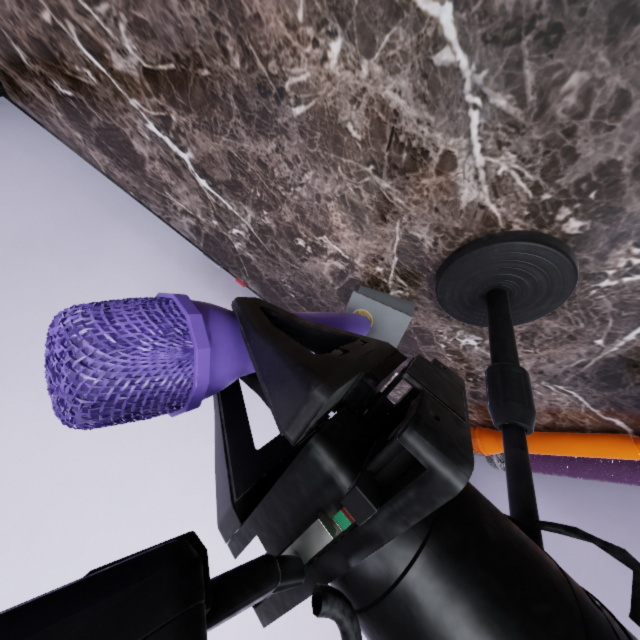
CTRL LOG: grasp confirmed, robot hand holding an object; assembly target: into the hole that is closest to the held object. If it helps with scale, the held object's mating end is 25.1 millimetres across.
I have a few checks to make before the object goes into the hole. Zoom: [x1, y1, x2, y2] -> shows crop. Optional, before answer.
[310, 280, 410, 380]
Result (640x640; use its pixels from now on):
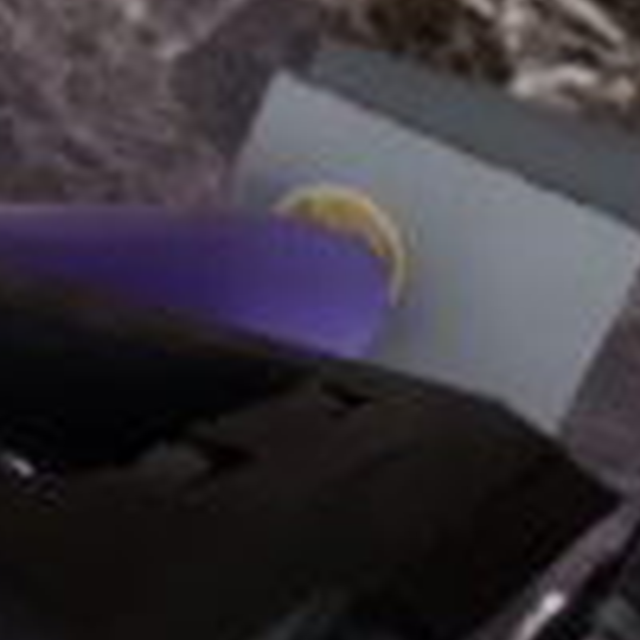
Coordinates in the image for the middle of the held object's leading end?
(328, 289)
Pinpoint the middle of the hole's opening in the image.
(325, 262)
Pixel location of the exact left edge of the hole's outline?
(258, 259)
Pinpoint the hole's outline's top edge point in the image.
(326, 193)
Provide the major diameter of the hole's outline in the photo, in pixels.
138 px
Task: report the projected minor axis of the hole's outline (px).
135 px
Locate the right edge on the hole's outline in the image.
(395, 264)
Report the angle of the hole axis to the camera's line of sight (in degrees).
12°
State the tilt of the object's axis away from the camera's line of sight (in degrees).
23°
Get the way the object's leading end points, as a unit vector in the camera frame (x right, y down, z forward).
[0.55, -0.04, 0.83]
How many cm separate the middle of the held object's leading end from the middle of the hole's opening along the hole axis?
Can't tell exactly from nearly end-on: probably 0.00 to 1.40 cm. A look from the side would settle it.
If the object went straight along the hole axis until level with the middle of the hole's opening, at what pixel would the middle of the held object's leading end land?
(335, 285)
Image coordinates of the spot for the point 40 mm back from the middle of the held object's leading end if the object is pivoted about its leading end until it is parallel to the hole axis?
(282, 316)
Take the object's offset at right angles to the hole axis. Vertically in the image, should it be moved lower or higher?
Higher
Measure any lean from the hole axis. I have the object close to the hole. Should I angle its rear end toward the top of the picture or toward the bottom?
Bottom
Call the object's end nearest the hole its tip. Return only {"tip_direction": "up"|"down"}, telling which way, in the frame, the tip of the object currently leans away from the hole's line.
{"tip_direction": "down"}
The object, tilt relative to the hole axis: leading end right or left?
Right
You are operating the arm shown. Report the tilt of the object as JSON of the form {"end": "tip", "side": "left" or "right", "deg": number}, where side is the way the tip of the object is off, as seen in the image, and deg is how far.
{"end": "tip", "side": "right", "deg": 12}
